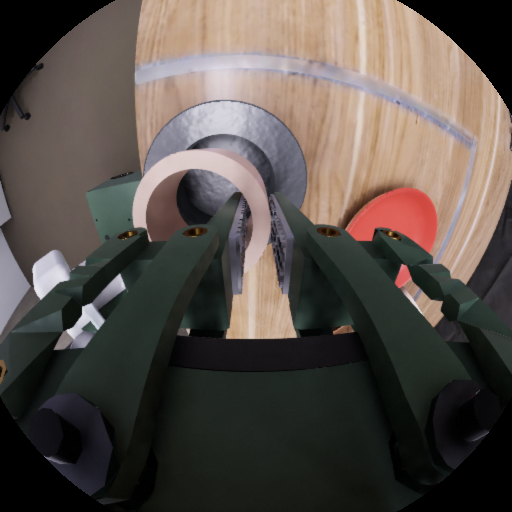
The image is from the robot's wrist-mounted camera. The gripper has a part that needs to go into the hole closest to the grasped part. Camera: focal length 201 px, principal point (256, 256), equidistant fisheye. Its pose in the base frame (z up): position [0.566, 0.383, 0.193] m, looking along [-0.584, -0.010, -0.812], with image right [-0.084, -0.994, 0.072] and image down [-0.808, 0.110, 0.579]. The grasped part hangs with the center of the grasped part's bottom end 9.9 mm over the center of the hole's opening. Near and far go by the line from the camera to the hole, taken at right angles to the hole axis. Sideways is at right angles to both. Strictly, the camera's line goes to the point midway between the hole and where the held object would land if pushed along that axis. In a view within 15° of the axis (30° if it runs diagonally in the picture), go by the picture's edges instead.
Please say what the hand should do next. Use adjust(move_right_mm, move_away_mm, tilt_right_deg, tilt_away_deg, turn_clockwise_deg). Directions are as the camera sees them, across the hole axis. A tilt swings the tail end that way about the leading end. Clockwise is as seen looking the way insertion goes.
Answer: adjust(3.1, -10.0, 5, 3, 0)
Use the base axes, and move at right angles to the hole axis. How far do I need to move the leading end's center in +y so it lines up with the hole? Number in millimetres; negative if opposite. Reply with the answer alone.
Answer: -7.2
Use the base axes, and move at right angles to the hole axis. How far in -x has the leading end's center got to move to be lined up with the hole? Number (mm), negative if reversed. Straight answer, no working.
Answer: -7.7
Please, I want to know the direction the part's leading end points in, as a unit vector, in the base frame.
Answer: [-0.09, -0.06, -0.99]
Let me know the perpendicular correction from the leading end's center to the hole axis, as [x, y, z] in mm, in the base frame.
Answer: [7.7, -7.2, 0.0]
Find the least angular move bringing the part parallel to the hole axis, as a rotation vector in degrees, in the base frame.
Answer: [4, -5, 0]
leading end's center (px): (213, 200)
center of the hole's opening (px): (222, 186)
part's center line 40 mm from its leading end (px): (200, 219)
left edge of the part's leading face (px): (166, 186)
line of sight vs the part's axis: 19°
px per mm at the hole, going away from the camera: 1.2
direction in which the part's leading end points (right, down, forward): [0.00, -0.51, 0.86]
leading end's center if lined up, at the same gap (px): (221, 189)
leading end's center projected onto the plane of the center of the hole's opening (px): (215, 196)
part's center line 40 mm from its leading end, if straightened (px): (205, 224)
